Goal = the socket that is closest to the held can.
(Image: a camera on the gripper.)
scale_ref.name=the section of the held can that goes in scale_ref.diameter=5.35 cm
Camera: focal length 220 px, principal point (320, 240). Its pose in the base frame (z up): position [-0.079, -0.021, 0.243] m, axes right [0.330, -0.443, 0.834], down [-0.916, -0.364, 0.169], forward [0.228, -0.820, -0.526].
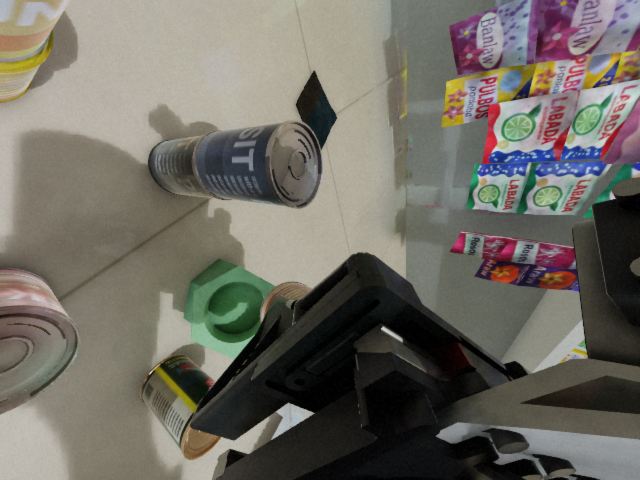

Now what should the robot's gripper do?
Swing the held can's rear end 5° left and 4° up in the image, pivoting on its leading end. Move the held can 45.8 mm left and 3.9 mm down in the image. Then guide it straight in.
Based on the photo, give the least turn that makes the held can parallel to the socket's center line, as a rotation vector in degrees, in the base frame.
[-6, 1, -1]
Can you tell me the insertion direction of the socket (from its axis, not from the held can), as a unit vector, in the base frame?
[0.00, -0.66, -0.75]
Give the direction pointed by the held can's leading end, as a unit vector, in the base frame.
[0.03, -0.58, -0.81]
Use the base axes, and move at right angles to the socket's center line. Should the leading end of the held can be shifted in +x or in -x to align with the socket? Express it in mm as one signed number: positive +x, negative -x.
-19.7
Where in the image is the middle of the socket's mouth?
(236, 311)
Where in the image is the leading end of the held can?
(290, 311)
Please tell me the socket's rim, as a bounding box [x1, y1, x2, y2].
[203, 281, 266, 342]
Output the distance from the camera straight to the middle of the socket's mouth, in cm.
24.1 cm
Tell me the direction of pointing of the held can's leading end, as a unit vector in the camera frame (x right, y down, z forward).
[-0.41, 0.05, 0.91]
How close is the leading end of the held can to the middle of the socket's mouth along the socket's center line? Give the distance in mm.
Unclear when looking along the axis: about 26 to 52 mm. A side view would settle it.
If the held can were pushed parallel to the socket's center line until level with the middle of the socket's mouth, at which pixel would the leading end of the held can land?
(283, 305)
